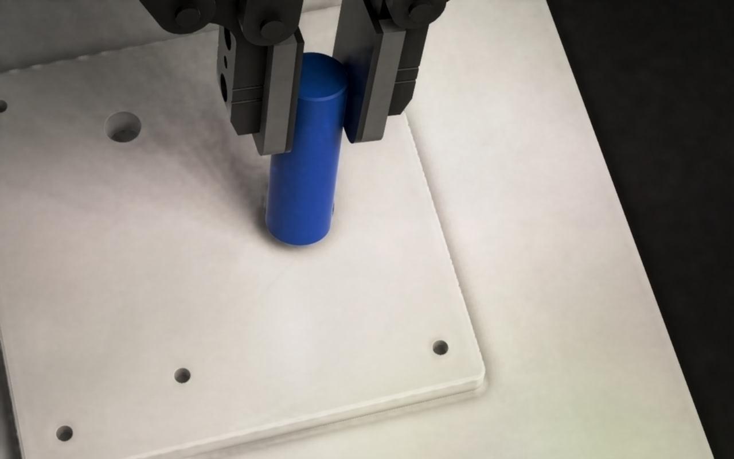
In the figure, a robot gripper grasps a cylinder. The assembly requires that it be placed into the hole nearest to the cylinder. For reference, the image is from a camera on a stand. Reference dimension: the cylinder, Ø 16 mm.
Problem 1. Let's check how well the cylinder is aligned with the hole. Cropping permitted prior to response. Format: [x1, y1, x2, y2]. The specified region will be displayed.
[160, 40, 480, 360]
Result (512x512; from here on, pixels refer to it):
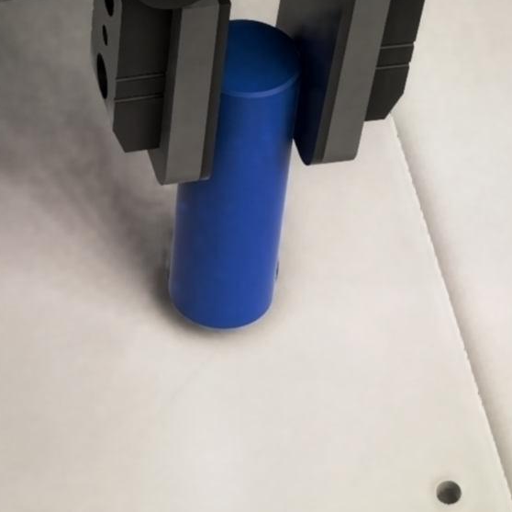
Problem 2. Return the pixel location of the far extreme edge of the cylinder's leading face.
(220, 253)
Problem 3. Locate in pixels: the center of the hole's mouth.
(222, 264)
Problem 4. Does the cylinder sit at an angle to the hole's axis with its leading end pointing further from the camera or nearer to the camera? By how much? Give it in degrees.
Nearer, 15 degrees
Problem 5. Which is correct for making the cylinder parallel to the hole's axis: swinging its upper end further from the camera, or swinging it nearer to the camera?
Nearer
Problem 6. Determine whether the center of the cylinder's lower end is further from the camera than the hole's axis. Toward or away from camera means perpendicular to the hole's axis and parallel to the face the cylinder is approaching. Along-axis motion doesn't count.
No
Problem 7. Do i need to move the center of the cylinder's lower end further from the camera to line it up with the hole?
Yes
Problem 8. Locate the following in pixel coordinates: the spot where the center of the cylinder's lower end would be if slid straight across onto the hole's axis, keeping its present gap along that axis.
(222, 256)
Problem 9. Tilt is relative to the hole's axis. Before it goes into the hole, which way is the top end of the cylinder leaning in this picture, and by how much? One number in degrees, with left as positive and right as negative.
-4°
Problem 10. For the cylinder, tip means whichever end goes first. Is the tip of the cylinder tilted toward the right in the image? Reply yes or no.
no
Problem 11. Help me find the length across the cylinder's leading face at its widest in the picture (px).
105 px
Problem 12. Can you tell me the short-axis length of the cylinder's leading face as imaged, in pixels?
77 px
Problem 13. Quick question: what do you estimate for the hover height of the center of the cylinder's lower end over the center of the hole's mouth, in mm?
2.5 mm
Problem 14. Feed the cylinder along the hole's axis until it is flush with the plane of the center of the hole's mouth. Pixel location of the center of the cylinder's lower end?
(220, 299)
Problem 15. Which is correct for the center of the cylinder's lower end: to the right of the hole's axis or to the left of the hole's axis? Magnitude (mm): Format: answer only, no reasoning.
Left, 0.2 mm
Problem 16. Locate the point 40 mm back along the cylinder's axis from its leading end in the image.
(241, 102)
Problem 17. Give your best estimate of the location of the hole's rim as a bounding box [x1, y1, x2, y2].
[167, 214, 277, 313]
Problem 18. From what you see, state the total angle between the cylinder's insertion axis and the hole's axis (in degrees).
16 degrees
